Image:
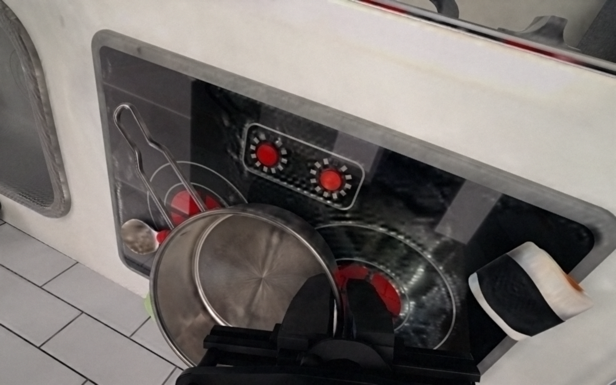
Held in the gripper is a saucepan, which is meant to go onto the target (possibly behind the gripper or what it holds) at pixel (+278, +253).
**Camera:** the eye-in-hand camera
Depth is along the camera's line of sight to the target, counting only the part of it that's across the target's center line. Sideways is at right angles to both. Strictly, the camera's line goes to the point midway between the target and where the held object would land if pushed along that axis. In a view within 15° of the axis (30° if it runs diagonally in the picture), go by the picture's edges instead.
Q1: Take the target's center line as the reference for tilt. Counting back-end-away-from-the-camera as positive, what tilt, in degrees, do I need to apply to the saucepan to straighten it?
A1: 18 degrees
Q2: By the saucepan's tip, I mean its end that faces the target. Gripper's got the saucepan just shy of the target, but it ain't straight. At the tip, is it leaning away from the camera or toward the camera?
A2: Away
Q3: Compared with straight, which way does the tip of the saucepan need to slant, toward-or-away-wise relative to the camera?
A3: Toward the camera
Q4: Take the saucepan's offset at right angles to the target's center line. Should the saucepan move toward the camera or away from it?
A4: away
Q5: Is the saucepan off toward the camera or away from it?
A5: toward
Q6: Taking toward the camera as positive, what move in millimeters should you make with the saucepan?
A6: -3.4 mm
